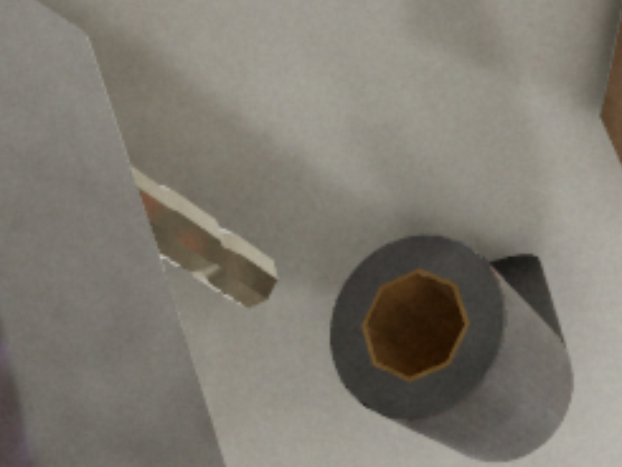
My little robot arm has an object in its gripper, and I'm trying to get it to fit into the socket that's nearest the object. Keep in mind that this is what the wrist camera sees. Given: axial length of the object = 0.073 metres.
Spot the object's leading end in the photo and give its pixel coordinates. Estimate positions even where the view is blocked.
[252, 280]
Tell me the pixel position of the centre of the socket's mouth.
[414, 324]
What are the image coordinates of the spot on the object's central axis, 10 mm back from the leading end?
[204, 249]
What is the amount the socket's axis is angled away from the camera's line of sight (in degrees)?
24
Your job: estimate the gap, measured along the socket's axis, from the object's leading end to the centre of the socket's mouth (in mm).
14.3
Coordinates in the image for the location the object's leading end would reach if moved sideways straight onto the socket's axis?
[369, 292]
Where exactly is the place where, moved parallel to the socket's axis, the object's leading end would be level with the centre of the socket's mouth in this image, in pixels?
[306, 312]
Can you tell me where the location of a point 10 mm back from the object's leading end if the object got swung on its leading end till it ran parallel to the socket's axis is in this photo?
[209, 254]
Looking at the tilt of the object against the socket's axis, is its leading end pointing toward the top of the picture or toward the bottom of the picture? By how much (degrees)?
4 deg down
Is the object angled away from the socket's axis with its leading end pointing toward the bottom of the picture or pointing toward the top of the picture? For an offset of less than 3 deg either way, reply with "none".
down
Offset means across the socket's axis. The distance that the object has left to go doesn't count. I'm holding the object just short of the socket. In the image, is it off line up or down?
up
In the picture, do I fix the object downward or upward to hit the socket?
Fix it downward in the picture.
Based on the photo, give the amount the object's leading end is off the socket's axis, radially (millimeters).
14.2
